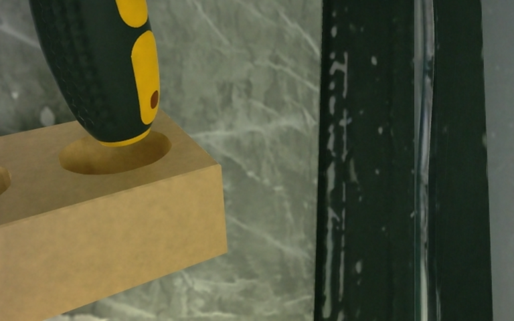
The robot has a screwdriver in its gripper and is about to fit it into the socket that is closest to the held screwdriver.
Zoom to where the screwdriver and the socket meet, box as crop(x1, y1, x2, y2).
crop(0, 0, 250, 250)
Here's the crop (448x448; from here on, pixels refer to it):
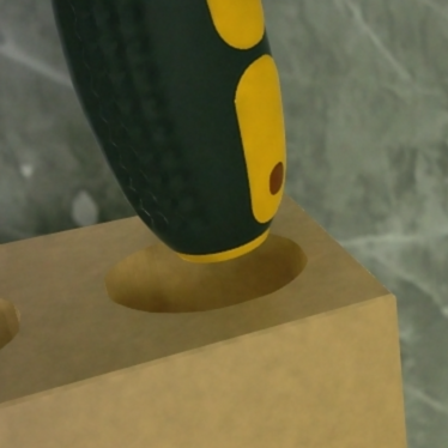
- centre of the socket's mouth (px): (207, 268)
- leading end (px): (223, 241)
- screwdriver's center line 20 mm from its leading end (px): (196, 144)
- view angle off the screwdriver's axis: 61°
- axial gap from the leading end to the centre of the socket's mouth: 3.9 mm
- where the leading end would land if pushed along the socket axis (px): (226, 260)
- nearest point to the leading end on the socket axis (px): (203, 249)

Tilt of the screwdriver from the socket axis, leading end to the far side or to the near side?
far side

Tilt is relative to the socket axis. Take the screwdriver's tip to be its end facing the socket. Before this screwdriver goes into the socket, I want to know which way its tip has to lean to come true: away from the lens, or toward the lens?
Toward the lens

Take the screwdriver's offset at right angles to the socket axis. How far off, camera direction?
2.2 mm too far from the camera.

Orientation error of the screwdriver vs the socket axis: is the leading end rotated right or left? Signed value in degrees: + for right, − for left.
5

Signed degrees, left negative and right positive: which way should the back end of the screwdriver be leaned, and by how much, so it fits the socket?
+5°
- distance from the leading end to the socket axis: 4.3 mm
